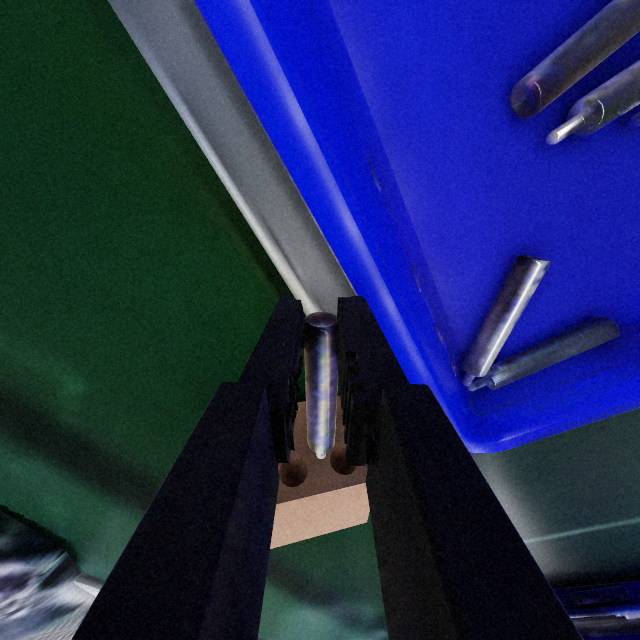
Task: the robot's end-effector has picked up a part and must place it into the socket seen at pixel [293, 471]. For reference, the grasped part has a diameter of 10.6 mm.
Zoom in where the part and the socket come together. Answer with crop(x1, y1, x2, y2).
crop(220, 350, 390, 520)
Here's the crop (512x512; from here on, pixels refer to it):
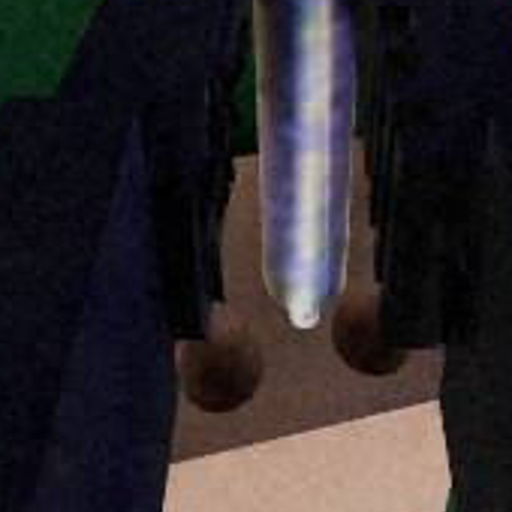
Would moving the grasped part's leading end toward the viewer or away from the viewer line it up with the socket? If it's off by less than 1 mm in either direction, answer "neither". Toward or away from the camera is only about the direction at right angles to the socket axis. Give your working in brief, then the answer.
Leading end at (304, 319), socket at (221, 366)
Gap along the axis ≈ 14.2 mm
Pushed straight in, it lands at (302, 377)
Its miss has a component of 16.2 px toward the viewer
Scale that way ≈ 7.03 px/mm
Offset = 16.2 / 7.03 = 2.3 mm
Answer: away
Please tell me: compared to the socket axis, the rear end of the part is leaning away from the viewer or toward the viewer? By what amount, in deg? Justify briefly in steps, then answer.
If it were straight, the part would be seen about 32° from end-on
It's seen about 31° from end-on
Its rear end leans 32 - 31 = 1° toward the viewer, so its leading end points away from the viewer
Answer: 1 degree toward
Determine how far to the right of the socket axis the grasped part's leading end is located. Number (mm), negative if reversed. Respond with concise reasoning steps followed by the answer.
Leading end at (304, 319), socket at (221, 366)
Gap along the axis ≈ 14.2 mm
Pushed straight in, it lands at (302, 377)
Its miss has a component of 81.1 px to the right
Scale that way ≈ 6.77 px/mm
Offset = 81.1 / 6.77 = 12.0 mm
Answer: 12.0
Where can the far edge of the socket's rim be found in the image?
(222, 323)
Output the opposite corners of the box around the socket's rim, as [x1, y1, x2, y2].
[177, 323, 265, 413]
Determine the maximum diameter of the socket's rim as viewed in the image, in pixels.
93
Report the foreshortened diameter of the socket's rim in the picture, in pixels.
83
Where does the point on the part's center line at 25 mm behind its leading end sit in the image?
(305, 197)
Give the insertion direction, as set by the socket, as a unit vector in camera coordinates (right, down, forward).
[-0.02, 0.88, 0.48]
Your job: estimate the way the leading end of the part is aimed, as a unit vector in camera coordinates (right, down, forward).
[0.00, 0.87, 0.49]
